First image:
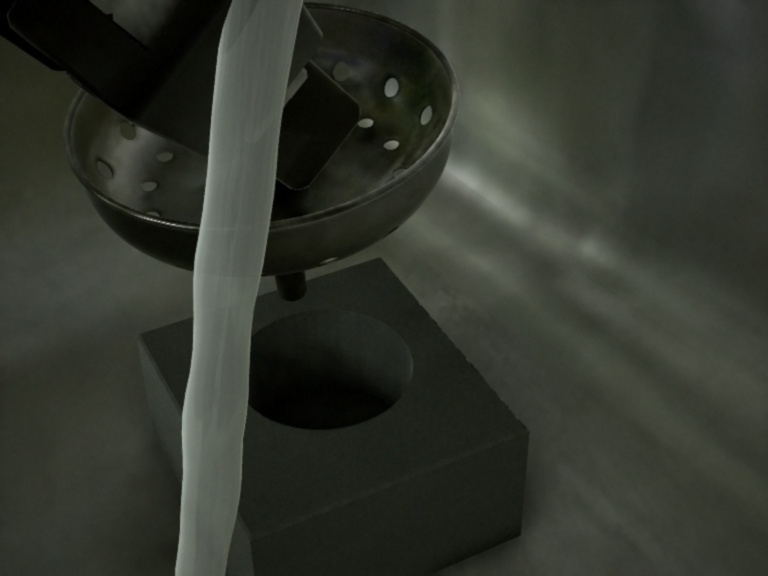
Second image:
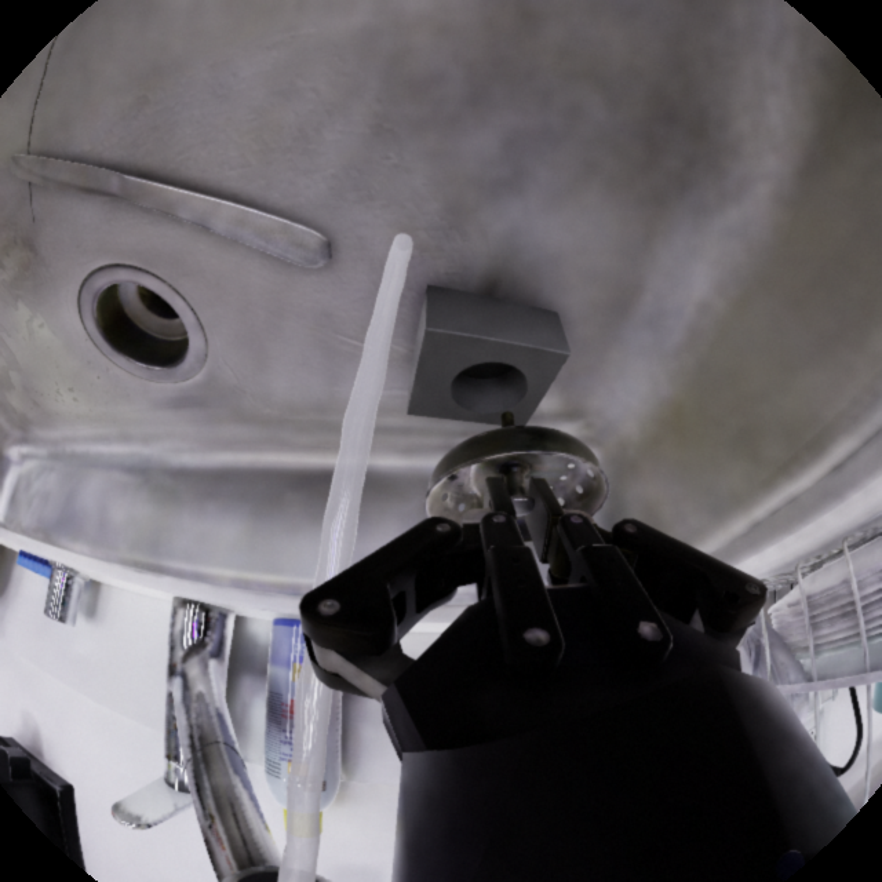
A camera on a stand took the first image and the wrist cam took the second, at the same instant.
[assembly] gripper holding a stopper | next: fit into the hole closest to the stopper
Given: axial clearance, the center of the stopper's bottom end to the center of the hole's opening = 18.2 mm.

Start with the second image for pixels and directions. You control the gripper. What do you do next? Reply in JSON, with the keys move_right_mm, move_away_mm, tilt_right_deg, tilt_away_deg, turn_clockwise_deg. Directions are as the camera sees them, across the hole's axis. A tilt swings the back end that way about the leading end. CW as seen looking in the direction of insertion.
{"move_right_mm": -7.6, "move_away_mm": 0.9, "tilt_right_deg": 0, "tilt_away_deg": 5, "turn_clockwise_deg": 0}
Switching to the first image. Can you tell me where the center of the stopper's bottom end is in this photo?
(293, 294)
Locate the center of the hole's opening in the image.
(323, 366)
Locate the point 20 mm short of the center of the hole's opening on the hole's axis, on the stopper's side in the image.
(320, 299)
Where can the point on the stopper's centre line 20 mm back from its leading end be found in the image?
(281, 226)
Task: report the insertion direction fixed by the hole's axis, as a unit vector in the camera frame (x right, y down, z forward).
[0.01, 0.78, 0.62]
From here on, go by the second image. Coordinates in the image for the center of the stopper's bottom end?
(507, 414)
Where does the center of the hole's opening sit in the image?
(489, 389)
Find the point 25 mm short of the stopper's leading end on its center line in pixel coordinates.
(512, 455)
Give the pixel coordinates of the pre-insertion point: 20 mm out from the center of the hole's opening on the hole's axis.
(492, 420)
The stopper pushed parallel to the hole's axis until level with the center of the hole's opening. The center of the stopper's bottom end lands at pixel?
(503, 386)
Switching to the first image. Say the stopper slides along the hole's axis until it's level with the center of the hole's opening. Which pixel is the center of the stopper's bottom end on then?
(297, 354)
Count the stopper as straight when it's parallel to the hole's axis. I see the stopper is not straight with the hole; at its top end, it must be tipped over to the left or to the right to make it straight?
It must be tipped to the right.
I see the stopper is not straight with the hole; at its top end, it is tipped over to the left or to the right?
It is tipped to the left.
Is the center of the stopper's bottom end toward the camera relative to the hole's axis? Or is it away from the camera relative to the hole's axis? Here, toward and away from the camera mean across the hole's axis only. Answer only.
away
